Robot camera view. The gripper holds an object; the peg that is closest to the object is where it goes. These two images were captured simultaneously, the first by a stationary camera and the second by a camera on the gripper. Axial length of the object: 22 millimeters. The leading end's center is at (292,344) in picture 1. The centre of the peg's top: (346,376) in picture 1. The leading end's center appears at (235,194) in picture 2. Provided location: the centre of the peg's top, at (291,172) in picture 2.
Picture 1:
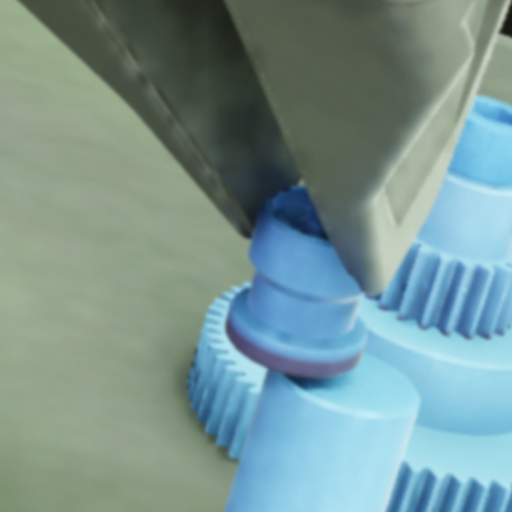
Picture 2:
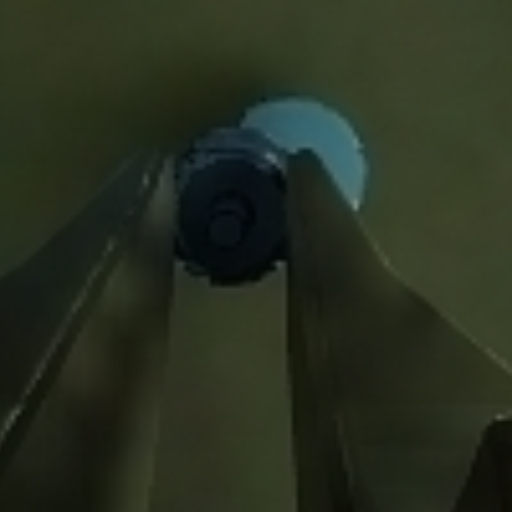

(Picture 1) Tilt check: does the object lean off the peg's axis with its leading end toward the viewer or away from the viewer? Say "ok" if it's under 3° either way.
Away
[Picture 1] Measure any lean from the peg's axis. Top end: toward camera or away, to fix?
away
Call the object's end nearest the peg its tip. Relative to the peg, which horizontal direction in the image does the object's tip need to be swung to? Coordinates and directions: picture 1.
Left
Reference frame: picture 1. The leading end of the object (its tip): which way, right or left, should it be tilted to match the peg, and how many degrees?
Left, 2°
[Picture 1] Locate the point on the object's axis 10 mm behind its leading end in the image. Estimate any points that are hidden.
(314,258)
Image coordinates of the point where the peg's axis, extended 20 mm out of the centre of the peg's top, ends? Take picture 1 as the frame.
(402,200)
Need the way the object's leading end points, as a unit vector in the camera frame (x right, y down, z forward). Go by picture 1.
[-0.21, 0.88, 0.43]
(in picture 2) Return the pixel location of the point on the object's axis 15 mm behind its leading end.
(229,217)
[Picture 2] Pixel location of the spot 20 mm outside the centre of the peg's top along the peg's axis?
(293,183)
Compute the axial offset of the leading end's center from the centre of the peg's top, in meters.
0.002
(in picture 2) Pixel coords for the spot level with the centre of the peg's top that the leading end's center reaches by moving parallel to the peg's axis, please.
(236,193)
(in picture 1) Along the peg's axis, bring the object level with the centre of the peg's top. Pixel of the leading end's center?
(288,357)
